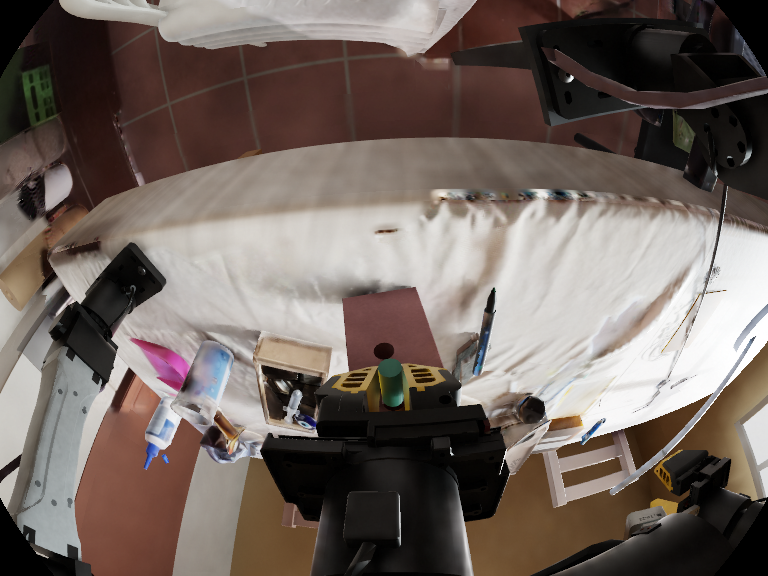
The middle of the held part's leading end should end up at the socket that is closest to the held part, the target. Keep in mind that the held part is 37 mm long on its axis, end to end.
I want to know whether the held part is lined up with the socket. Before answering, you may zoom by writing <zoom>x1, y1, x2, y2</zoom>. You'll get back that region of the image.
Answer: <zoom>350, 340, 450, 440</zoom>
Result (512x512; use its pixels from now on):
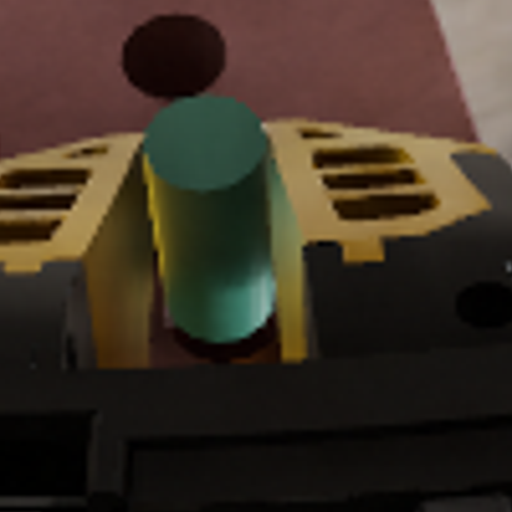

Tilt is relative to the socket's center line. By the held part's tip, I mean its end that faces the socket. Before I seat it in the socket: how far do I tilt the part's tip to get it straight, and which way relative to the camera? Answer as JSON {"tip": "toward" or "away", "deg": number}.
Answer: {"tip": "away", "deg": 4}

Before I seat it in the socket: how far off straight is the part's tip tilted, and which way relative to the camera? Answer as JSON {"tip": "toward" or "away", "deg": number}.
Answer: {"tip": "toward", "deg": 4}
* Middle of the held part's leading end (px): (220, 297)
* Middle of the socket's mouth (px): (224, 308)
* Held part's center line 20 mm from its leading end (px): (212, 218)
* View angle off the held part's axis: 32 deg
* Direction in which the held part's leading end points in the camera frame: [0.07, 0.79, 0.61]
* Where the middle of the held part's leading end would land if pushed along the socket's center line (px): (221, 310)
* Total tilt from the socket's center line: 4 deg
